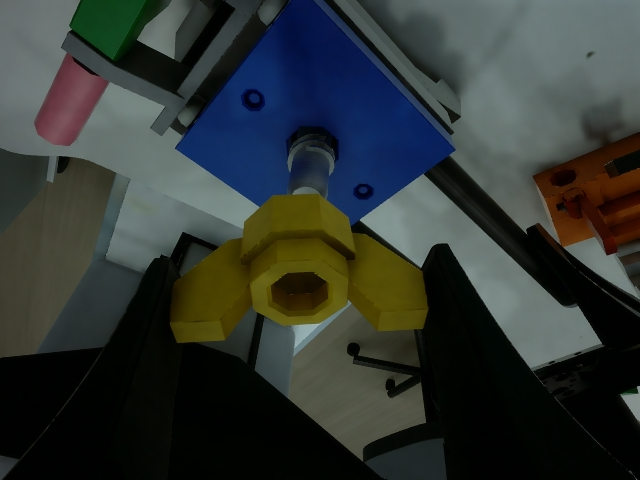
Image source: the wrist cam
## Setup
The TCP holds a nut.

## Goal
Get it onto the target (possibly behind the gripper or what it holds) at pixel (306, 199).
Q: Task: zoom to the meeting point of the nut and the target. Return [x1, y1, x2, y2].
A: [200, 80, 430, 310]
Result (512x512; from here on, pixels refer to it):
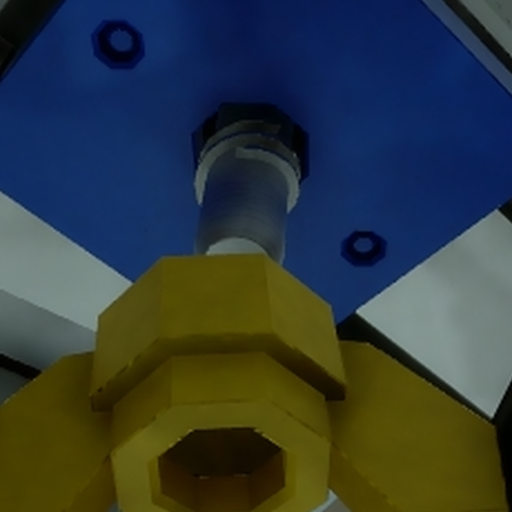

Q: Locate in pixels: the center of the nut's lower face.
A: [216, 344]

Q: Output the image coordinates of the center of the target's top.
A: [236, 264]

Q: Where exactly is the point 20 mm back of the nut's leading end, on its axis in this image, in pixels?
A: [221, 440]

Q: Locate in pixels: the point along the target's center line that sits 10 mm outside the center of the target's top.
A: [231, 302]

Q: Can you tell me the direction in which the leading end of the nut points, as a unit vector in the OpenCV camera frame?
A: [-0.07, -0.66, 0.75]

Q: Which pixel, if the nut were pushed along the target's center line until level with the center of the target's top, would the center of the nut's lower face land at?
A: [230, 250]

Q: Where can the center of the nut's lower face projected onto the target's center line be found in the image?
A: [224, 359]

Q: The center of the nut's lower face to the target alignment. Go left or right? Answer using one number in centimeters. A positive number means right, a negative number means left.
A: 0.1

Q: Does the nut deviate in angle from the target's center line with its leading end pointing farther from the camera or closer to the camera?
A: farther

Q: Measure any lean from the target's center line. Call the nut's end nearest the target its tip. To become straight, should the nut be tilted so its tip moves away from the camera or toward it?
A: It should be tilted so its tip moves toward the camera.

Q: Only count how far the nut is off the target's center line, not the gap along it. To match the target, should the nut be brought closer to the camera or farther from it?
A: Farther

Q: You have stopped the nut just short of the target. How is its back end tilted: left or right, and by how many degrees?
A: Right, 7°

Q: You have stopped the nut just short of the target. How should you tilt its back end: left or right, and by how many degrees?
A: Left, 7°
